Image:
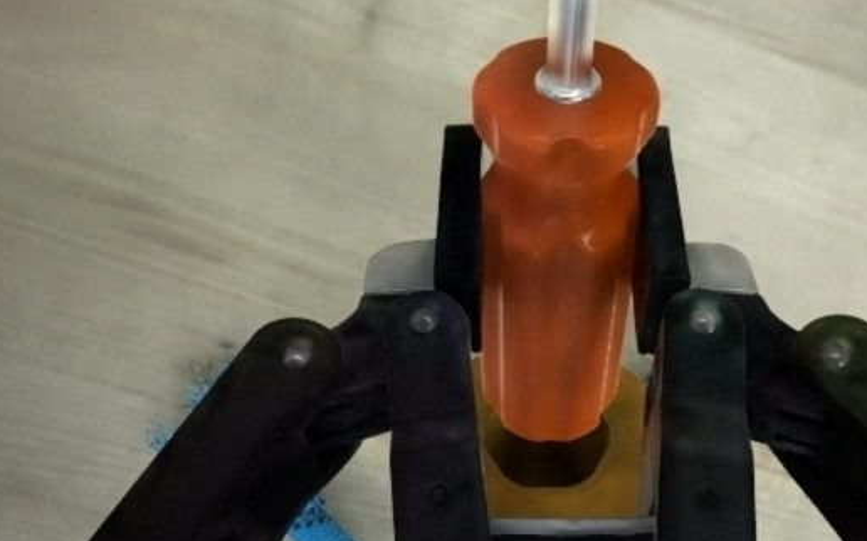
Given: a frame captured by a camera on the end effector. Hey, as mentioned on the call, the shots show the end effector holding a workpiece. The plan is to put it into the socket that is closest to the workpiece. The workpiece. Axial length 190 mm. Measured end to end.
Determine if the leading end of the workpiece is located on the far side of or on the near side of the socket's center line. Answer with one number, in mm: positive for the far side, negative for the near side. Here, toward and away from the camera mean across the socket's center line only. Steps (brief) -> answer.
Leading end at (549, 392), socket at (546, 433)
Gap along the axis ≈ 18.6 mm
Pushed straight in, it lands at (545, 443)
Its miss has a component of 9.8 px to the near side
Scale that way ≈ 3.46 px/mm
Offset = 9.8 / 3.46 = 2.8 mm
Answer: -2.8

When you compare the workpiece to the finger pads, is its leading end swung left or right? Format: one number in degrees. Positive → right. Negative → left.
-1

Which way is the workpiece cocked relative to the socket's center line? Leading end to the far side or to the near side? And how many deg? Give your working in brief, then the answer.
If it were straight, the workpiece would be seen about 40° from end-on
It's seen about 34° from end-on
Its rear end leans 40 - 34 = 6° to the near side, so its leading end points to the far side
Answer: far side, 6°
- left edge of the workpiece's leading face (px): (490, 388)
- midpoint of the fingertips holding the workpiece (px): (556, 158)
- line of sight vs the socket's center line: 37°
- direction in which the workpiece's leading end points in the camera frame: [-0.02, 0.72, 0.70]
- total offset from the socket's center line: 2.8 mm
